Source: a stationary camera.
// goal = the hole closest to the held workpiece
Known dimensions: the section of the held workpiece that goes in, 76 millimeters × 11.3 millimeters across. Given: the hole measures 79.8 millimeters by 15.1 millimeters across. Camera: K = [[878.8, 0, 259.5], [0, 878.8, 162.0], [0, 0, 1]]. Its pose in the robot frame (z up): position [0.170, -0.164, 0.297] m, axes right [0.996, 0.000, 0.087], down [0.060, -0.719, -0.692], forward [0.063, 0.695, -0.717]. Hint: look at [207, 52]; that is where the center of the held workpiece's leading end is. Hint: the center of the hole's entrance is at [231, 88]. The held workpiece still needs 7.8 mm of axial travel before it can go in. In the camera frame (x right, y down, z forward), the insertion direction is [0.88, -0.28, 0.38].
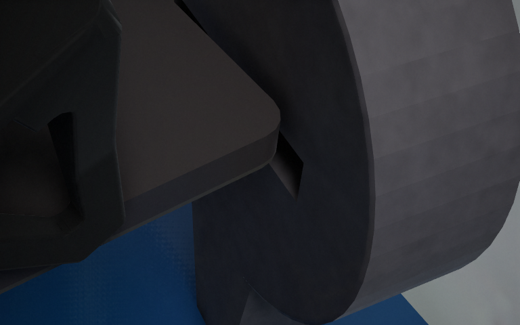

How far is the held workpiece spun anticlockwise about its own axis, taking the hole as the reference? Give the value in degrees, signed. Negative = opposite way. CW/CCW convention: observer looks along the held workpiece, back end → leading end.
-1
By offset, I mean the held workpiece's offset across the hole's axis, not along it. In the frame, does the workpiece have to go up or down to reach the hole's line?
It has to go down in the frame.
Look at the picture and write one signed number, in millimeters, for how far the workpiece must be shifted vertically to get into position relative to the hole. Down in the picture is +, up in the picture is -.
+11 mm
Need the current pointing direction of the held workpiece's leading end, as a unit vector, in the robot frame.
[0.81, 0.59, 0.01]
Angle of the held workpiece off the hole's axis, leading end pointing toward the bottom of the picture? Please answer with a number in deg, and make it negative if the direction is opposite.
-6
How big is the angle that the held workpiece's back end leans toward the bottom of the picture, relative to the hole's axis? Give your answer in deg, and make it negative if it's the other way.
6
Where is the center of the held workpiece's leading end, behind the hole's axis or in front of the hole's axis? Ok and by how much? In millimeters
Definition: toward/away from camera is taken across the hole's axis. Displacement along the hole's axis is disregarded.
10 mm in front
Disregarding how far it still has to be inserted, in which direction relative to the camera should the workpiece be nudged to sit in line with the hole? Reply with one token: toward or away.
away
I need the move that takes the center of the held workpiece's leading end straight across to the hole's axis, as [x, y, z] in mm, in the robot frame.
[0.3, -0.6, -14.9]
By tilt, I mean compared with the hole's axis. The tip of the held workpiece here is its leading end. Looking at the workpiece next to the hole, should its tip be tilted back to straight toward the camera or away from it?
Its tip should be tilted back toward the camera.
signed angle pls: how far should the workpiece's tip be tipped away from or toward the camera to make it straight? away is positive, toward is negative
-6°
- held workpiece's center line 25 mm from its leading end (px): [126, 84]
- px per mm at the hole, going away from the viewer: 1.3
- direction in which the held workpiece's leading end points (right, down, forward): [0.80, -0.38, 0.45]
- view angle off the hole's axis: 68 deg
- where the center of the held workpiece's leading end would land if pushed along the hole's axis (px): [233, 45]
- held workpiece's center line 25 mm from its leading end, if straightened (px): [120, 75]
